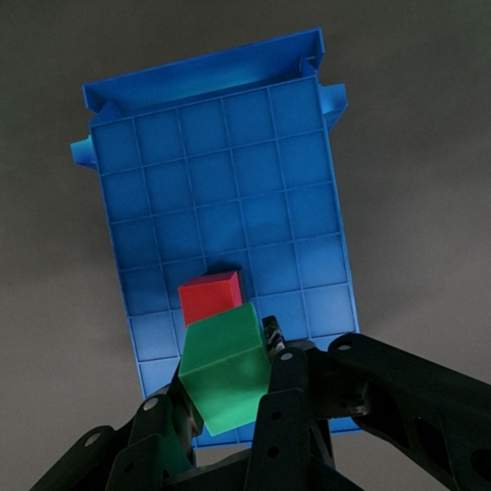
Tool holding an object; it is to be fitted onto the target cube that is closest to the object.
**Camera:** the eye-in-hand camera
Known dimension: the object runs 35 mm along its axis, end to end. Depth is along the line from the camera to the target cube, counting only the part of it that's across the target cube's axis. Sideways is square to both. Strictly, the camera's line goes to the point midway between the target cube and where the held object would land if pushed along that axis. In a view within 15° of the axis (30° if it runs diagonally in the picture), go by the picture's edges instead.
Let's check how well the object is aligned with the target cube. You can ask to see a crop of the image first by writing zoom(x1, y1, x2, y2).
zoom(150, 240, 330, 420)
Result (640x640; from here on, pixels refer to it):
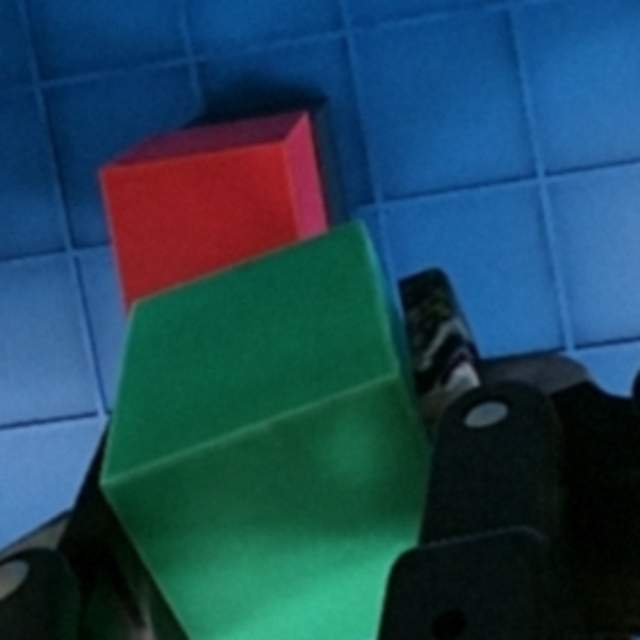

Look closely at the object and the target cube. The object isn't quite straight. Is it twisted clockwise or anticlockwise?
anticlockwise

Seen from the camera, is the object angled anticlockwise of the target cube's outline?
Yes

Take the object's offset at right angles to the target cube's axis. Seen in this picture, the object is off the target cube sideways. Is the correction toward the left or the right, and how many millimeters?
Toward the left, 19.8 mm

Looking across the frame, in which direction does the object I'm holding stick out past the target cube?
To the right.

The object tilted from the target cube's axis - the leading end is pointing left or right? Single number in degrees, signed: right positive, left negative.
-15

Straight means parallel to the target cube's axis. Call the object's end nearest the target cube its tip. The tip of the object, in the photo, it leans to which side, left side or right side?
left

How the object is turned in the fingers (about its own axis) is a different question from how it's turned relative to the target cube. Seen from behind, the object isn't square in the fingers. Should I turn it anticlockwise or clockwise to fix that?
anticlockwise

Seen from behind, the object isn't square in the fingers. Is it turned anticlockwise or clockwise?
clockwise

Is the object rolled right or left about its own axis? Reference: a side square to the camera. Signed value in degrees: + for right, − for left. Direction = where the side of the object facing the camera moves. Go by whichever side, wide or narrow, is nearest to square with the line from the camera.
-17

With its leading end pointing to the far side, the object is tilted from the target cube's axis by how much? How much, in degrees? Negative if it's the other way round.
-8

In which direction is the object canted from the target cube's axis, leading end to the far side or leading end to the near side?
Near side

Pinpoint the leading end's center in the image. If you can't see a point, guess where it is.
(289, 354)

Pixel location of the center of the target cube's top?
(207, 248)

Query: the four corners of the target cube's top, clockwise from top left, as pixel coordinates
(96, 168), (285, 138), (319, 329), (131, 355)

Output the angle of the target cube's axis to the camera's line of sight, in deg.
21 degrees

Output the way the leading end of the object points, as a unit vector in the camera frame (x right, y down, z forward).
[-0.10, -0.30, 0.95]

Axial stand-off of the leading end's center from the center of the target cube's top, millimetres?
31.7 mm

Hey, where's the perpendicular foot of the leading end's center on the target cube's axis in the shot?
(161, 311)

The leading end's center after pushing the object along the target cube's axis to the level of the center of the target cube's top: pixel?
(312, 283)
